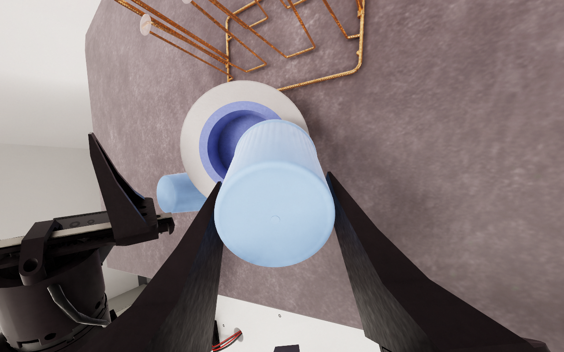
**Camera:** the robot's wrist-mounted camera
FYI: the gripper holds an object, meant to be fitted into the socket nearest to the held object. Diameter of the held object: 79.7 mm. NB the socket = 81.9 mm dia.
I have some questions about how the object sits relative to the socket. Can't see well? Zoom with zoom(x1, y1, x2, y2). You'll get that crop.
zoom(180, 0, 410, 230)
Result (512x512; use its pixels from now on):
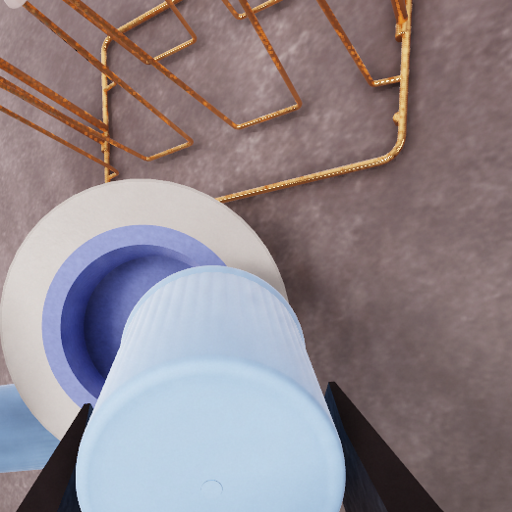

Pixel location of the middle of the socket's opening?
(146, 333)

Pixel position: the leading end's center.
(213, 360)

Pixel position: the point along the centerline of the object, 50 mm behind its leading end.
(212, 399)

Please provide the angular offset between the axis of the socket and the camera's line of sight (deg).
9°

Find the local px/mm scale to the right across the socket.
2.1

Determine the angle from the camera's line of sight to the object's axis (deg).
14°

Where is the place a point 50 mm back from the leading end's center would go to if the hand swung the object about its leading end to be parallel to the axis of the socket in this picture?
(212, 375)

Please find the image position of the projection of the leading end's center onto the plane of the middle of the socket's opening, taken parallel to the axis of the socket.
(213, 356)

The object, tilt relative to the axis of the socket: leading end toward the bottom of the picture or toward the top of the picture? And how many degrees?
Up, 9°

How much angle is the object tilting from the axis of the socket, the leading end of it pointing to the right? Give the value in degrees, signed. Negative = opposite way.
0

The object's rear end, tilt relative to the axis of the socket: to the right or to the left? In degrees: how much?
0°

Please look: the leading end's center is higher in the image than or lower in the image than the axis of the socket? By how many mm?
Lower, 11.3 mm

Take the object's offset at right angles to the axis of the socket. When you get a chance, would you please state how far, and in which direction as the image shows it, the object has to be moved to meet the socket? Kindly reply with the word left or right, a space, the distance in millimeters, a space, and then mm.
left 32.3 mm

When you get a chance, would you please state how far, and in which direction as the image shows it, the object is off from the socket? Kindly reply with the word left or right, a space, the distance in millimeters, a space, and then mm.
right 32.3 mm
